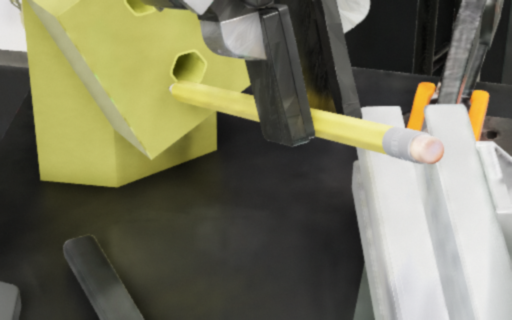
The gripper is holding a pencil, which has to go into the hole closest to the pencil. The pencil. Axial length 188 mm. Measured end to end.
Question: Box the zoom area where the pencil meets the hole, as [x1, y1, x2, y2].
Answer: [90, 0, 230, 140]
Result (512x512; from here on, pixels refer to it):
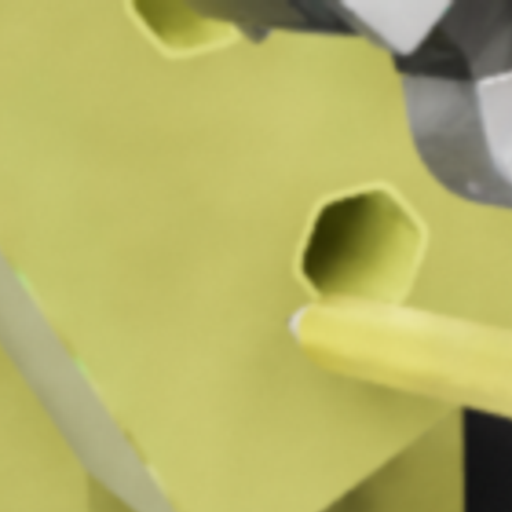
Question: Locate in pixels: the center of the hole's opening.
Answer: [361, 250]
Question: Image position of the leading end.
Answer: [288, 321]
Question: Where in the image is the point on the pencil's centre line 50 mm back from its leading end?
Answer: [479, 366]
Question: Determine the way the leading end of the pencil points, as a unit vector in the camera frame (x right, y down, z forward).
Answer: [-0.38, -0.12, 0.92]
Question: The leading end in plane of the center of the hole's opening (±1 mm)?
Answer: yes
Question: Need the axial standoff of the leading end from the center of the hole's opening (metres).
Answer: 0.0003 m
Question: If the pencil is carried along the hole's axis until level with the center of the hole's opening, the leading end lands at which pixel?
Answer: [287, 320]
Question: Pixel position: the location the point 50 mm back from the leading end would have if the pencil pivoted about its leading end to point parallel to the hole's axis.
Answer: [500, 469]
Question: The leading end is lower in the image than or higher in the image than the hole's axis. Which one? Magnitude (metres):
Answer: lower, 0.0059 m
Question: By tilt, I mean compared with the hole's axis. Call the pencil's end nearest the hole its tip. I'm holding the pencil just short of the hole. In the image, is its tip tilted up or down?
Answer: Down
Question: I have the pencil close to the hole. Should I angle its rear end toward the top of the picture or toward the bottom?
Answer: Bottom
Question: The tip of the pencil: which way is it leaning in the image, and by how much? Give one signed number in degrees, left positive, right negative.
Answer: -2°
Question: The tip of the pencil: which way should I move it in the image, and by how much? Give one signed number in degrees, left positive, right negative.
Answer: 2°
